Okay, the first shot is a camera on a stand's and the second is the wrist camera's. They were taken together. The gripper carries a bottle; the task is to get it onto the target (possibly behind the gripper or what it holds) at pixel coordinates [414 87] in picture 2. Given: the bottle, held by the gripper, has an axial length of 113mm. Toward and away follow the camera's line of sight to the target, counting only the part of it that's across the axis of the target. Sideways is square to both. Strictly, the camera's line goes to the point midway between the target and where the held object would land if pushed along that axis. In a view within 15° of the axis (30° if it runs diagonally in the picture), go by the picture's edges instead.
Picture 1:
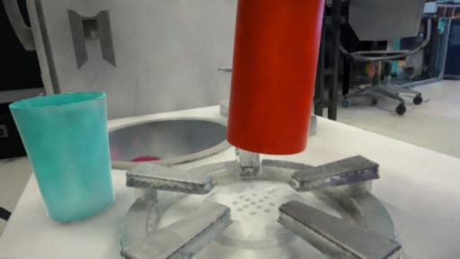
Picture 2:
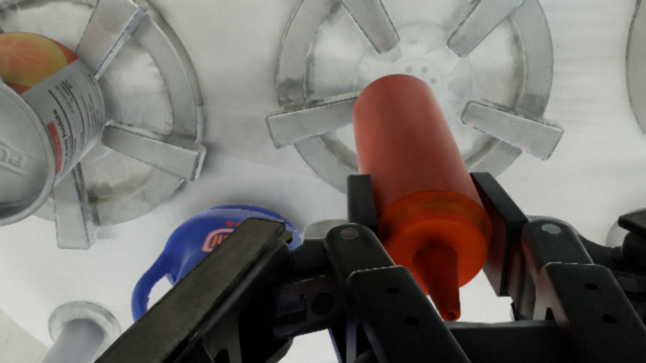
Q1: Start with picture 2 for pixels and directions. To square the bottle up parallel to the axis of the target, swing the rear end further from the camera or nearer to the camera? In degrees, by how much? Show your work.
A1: If it were straight, the bottle would be seen about 18° from end-on
It's seen about 26° from end-on
Its rear end leans 26 - 18 = 8° further from the camera, so its leading end points nearer to the camera
So: Nearer, 8°
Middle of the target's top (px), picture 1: (252, 203)
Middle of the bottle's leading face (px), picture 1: (265, 143)
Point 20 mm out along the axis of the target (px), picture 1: (250, 166)
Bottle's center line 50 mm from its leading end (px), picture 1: (278, 26)
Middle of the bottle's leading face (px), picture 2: (395, 113)
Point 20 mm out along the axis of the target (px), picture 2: (420, 98)
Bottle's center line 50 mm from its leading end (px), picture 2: (412, 177)
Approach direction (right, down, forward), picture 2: [0.02, -0.40, 0.91]
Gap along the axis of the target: 35.5 mm
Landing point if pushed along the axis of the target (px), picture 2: (387, 92)
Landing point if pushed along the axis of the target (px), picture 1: (267, 214)
